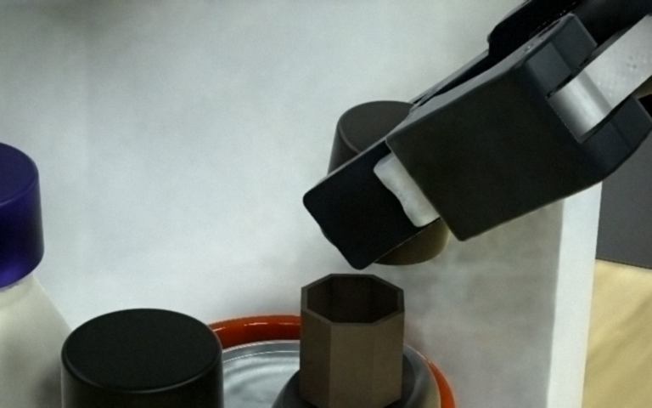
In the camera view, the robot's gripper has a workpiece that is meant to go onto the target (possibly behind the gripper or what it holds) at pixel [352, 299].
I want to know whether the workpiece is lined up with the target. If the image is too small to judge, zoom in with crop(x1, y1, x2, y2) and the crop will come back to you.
crop(270, 140, 530, 400)
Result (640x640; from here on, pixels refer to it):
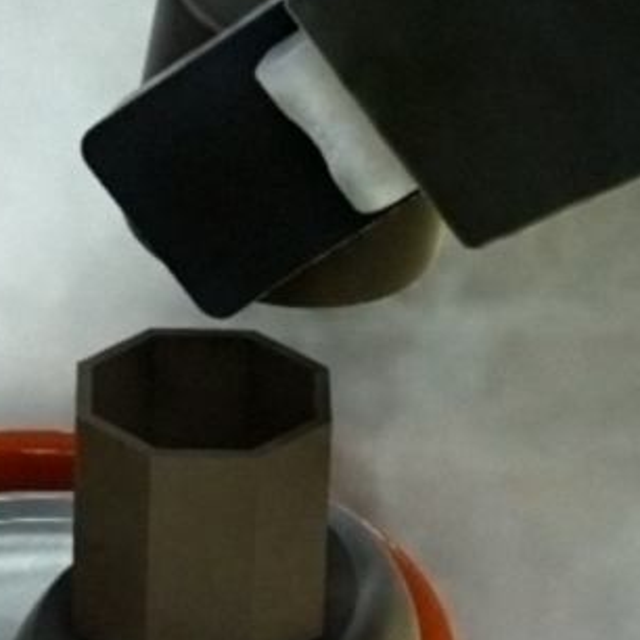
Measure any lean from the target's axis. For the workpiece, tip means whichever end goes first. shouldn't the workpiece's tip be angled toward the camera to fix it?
yes
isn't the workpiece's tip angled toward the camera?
no
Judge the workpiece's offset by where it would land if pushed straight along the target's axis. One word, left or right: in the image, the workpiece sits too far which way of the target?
right
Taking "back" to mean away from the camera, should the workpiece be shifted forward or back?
forward
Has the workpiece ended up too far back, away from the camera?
Yes
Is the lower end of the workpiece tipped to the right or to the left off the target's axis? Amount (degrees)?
Left, 7 degrees
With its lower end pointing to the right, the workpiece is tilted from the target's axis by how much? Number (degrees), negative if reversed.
-7
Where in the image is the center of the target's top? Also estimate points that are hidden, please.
(203, 390)
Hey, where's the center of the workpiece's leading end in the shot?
(279, 220)
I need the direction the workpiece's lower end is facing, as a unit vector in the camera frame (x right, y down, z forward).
[-0.13, 0.84, 0.52]
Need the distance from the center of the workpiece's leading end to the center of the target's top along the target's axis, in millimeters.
11 mm
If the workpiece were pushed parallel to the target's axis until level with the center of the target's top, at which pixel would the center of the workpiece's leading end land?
(275, 323)
